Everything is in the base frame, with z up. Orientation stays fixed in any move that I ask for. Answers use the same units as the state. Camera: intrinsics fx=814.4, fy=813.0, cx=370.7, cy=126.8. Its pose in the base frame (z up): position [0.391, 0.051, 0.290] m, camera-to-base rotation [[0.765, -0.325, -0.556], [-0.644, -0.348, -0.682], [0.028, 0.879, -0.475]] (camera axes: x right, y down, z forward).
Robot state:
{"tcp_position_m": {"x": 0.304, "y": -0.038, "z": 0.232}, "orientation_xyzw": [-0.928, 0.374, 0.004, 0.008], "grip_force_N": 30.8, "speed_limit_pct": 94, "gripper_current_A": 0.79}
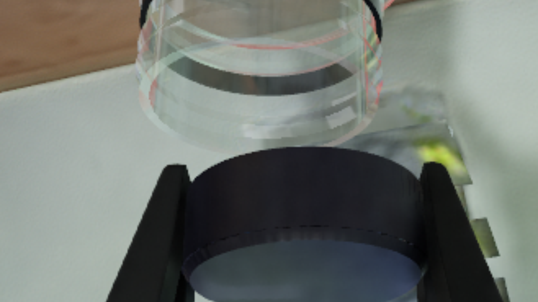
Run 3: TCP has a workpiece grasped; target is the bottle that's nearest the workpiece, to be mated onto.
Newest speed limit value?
94%

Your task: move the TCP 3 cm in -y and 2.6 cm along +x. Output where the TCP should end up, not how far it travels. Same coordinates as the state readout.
{"x": 0.330, "y": -0.068, "z": 0.232}
